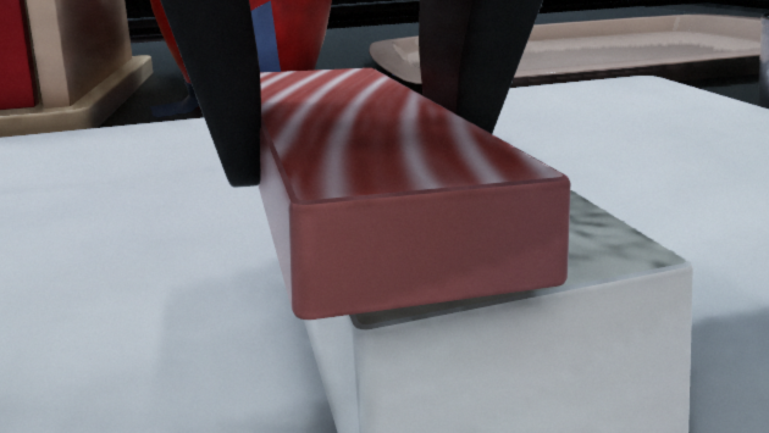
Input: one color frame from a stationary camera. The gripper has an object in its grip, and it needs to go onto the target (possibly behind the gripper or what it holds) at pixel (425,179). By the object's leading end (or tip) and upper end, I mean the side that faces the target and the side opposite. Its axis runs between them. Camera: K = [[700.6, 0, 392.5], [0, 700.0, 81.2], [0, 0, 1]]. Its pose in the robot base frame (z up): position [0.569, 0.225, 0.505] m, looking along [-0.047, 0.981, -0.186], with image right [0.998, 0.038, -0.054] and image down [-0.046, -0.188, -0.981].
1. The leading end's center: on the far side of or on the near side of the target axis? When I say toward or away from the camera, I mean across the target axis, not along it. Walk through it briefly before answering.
Leading end at (351, 186), target at (425, 179)
Gap along the axis ≈ 1.5 mm
Pushed straight on, it lands at (351, 196)
Its miss has a component of 12.9 px to the near side
Scale that way ≈ 2.38 px/mm
Offset = 12.9 / 2.38 = 5.4 mm
Answer: near side

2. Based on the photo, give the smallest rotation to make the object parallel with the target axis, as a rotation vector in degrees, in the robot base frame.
[2, -3, 0]

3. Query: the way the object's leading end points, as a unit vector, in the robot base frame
[-0.04, -0.03, -1.00]

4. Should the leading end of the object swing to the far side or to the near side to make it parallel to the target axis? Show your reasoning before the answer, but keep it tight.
If it were straight, the object would be seen about 71° from end-on
It's seen about 73° from end-on
Its upper end leans 73 - 71 = 2° to the far side, so its leading end points to the near side
Answer: far side

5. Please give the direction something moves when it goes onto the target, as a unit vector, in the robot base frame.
[0.00, 0.00, -1.00]
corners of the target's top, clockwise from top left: (272, 136), (457, 114), (700, 257), (353, 323)
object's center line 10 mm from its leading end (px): (349, 114)
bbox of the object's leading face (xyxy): [241, 123, 573, 335]
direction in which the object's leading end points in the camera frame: [0.01, 0.99, 0.16]
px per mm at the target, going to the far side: 2.3
